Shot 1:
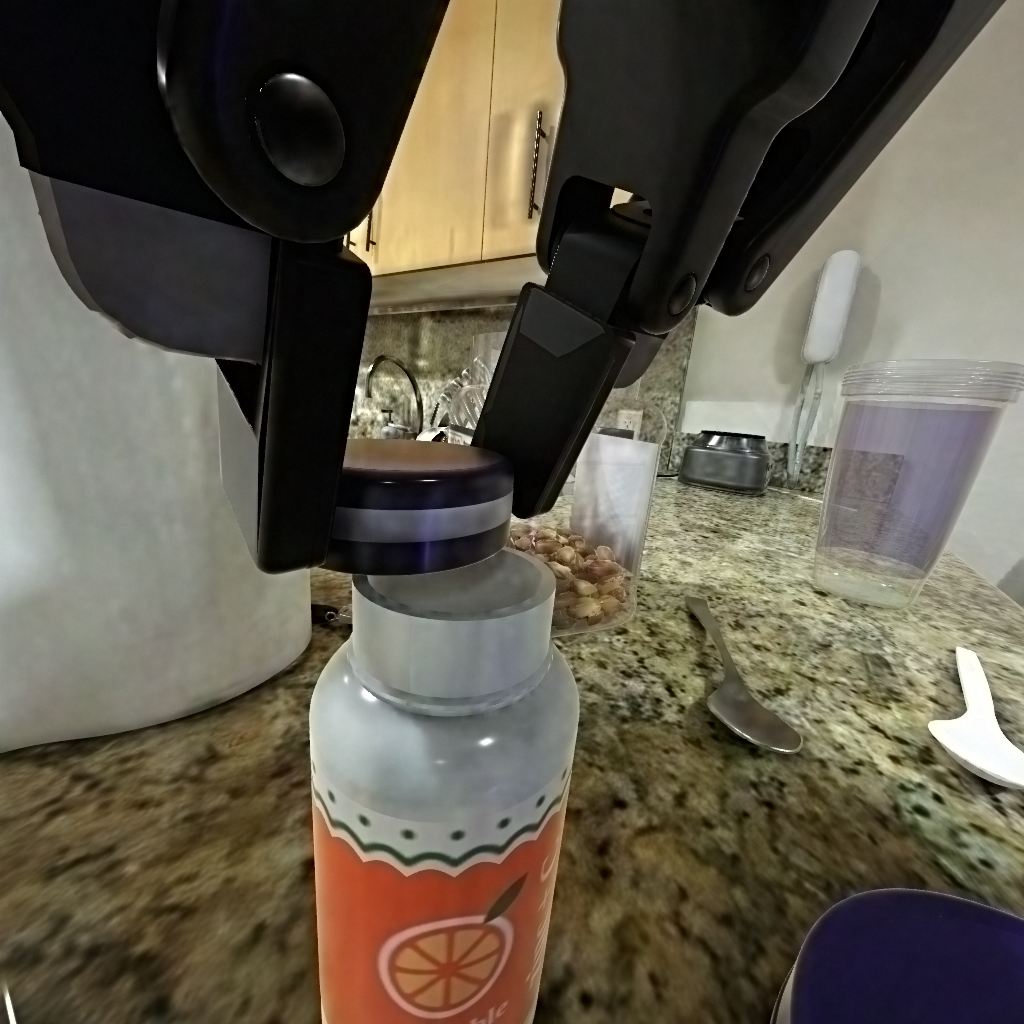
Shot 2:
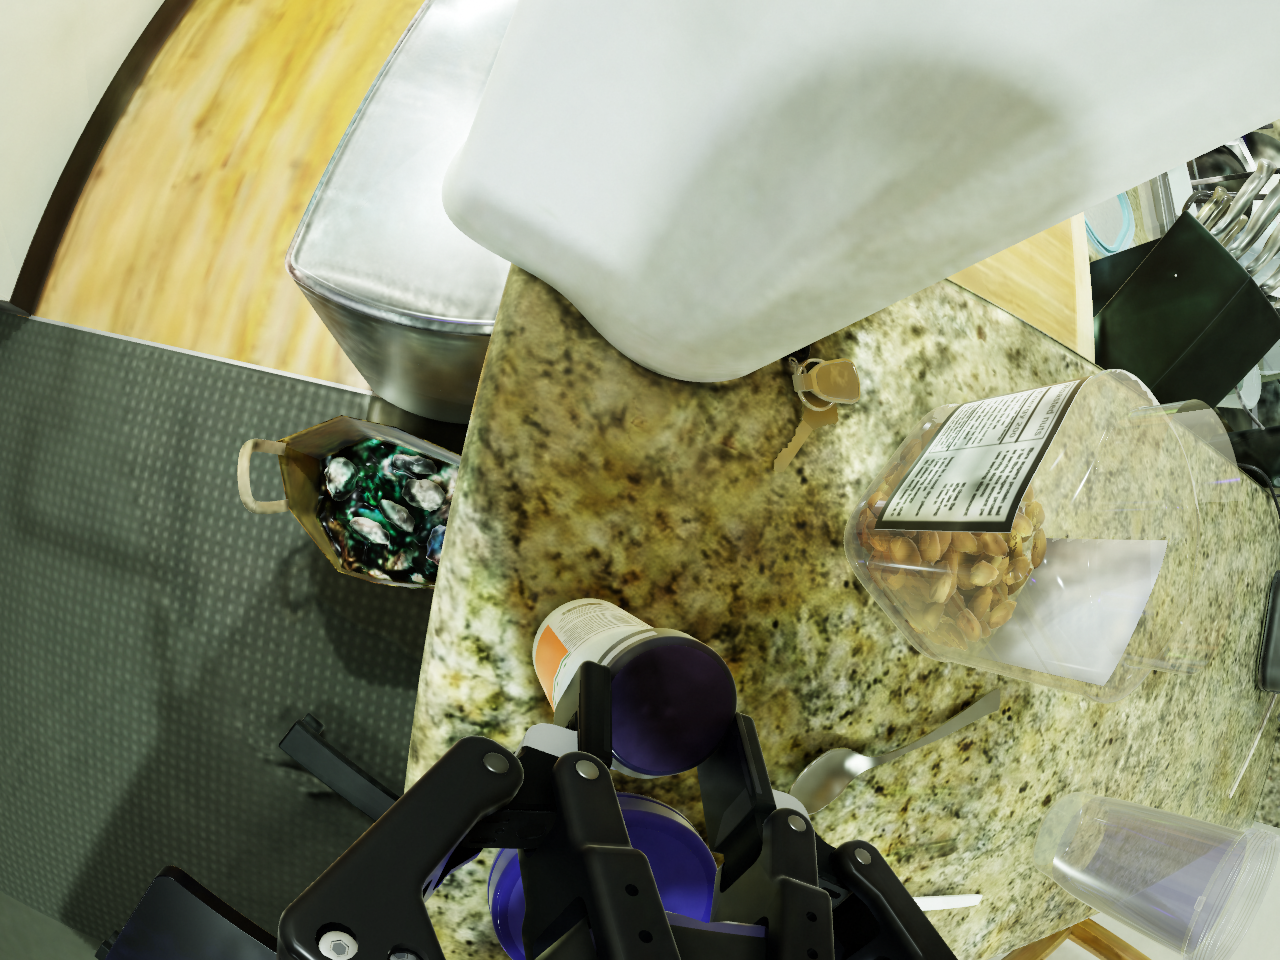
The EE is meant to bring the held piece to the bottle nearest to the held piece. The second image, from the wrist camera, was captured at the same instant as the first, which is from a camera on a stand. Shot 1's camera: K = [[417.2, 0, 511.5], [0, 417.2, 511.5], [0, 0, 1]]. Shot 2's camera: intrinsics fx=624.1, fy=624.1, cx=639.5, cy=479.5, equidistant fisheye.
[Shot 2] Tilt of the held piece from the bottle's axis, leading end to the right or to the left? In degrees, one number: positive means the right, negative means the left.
2
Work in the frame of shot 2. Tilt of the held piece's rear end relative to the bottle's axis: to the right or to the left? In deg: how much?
2 degrees left
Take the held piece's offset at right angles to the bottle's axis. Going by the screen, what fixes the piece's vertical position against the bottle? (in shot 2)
Bring it lower
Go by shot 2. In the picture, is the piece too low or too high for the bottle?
It's too high in the picture.
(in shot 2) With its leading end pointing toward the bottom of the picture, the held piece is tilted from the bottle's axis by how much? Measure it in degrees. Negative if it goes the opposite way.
0
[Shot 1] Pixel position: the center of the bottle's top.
(457, 570)
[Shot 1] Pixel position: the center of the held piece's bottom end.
(401, 531)
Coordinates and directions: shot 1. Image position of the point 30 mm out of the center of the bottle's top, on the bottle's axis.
(467, 400)
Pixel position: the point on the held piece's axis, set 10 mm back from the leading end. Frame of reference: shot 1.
(401, 478)
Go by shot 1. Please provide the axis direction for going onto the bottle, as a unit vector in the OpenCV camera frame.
[-0.08, 0.97, 0.25]
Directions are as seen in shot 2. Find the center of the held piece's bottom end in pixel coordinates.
(654, 695)
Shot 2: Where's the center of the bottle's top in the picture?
(654, 724)
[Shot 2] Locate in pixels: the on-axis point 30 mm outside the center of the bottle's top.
(689, 761)
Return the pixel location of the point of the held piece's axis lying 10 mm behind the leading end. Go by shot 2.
(664, 705)
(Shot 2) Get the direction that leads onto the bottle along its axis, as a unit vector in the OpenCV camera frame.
[-0.27, 0.05, 0.96]
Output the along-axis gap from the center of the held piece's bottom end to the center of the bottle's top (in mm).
5.7
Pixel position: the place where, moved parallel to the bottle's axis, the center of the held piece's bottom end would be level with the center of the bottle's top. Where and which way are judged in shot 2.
(648, 689)
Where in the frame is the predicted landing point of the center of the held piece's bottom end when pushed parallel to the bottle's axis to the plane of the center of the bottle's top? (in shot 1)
(400, 560)
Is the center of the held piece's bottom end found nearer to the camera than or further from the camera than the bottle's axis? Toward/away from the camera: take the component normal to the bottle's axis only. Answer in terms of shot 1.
further
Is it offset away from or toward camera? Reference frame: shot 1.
Away
